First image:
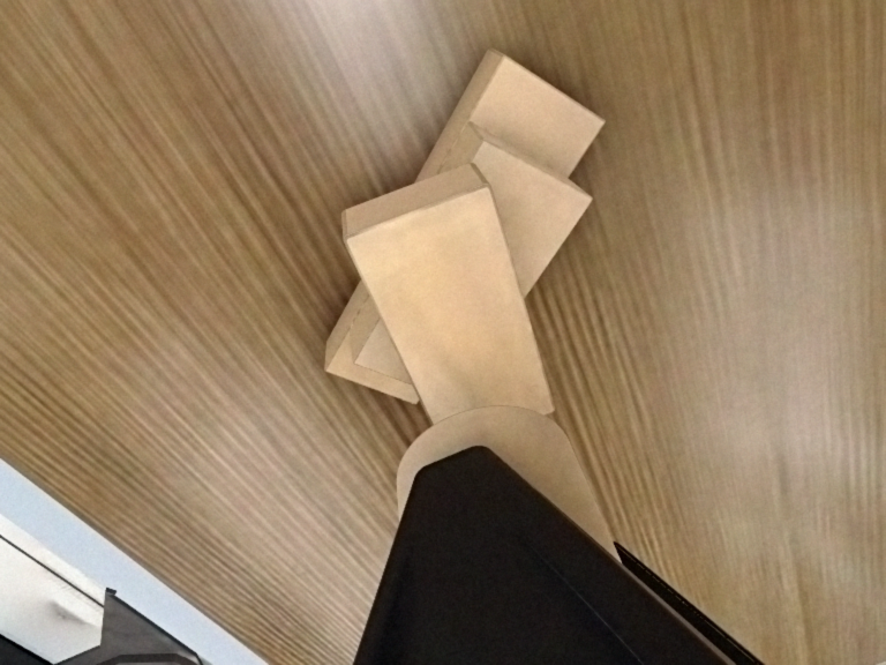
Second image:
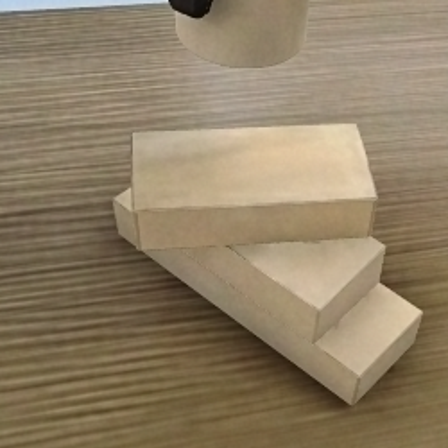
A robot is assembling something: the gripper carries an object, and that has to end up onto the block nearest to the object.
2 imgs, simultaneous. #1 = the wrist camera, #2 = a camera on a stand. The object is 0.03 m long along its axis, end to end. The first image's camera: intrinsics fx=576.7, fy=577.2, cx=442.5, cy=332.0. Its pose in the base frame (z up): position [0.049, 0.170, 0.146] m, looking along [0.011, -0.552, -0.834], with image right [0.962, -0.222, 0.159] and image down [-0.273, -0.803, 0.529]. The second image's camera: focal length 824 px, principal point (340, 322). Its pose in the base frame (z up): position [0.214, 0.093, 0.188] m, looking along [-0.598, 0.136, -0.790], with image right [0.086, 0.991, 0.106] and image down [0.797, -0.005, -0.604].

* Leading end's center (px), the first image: (484, 471)
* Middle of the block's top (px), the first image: (463, 335)
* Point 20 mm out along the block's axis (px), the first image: (483, 392)
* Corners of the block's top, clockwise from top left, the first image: (342, 235), (492, 180), (555, 412), (440, 452)
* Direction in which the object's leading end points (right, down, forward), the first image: [-0.12, -0.54, 0.83]
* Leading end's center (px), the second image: (241, 31)
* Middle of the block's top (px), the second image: (253, 163)
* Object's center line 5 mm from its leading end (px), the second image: (241, 10)
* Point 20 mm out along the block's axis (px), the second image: (255, 99)
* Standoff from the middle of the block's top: 36 mm
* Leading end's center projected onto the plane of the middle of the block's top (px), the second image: (240, 153)
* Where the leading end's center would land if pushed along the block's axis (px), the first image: (448, 352)

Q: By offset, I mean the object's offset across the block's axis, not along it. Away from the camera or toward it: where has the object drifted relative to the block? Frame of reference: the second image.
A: Away from it

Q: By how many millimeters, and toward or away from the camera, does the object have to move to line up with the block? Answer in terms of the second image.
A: 4 mm toward the camera.

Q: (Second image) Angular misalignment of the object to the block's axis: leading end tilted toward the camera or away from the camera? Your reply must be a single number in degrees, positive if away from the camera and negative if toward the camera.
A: -2

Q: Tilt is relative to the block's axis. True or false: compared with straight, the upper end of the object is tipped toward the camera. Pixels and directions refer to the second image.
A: False

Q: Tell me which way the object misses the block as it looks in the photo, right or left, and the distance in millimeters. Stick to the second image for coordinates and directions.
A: Left, 3 millimeters

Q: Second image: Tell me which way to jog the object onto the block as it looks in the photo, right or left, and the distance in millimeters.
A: Right, 3 millimeters
